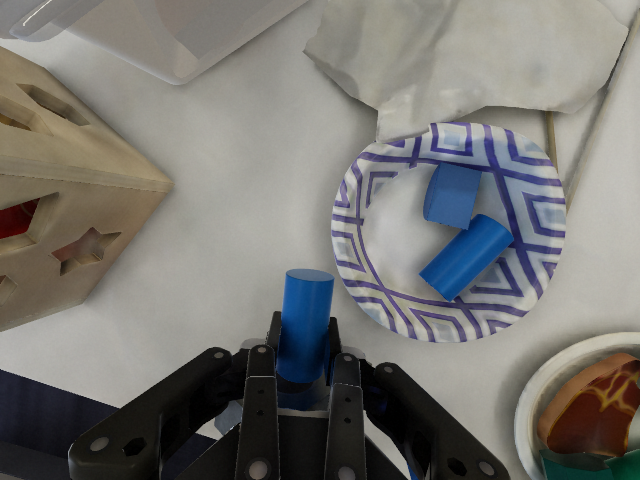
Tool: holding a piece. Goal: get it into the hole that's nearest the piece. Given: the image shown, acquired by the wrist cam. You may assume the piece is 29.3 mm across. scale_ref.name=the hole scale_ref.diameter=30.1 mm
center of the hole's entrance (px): (289, 377)
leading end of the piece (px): (299, 368)
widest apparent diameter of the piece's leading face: 47 px
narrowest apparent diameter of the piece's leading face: 28 px
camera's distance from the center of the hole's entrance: 19.4 cm
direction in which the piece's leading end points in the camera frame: [-0.11, 0.99, 0.12]
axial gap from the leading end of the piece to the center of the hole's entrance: 0.69 cm
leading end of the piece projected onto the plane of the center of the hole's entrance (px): (298, 378)
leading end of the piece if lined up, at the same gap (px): (290, 367)
